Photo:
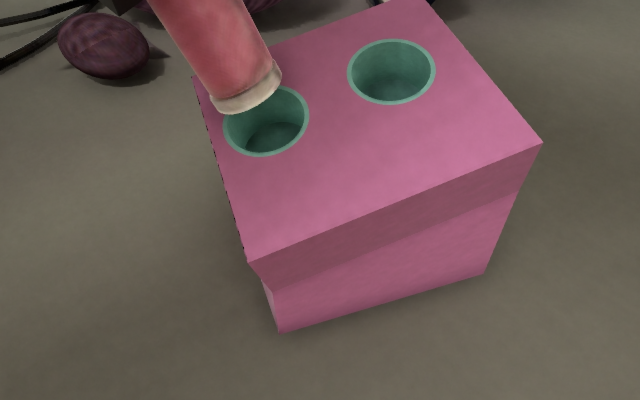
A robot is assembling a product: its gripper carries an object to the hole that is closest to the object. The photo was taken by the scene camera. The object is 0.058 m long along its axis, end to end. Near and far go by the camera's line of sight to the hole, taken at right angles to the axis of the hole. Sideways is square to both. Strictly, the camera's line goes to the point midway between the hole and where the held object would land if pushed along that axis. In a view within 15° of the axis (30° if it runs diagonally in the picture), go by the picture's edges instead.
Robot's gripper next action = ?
Tilt the object's back end 8 degrees right and 21 degrees toward the camera, pivoting on its leading end. Move the object 1.2 mm right and 6.0 mm toward the camera. Then guide it straight in.
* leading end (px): (249, 91)
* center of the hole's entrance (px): (265, 119)
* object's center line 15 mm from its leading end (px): (220, 43)
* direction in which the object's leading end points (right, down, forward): [0.39, 0.67, 0.64]
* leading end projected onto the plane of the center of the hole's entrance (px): (255, 105)
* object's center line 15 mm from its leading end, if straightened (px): (232, 49)
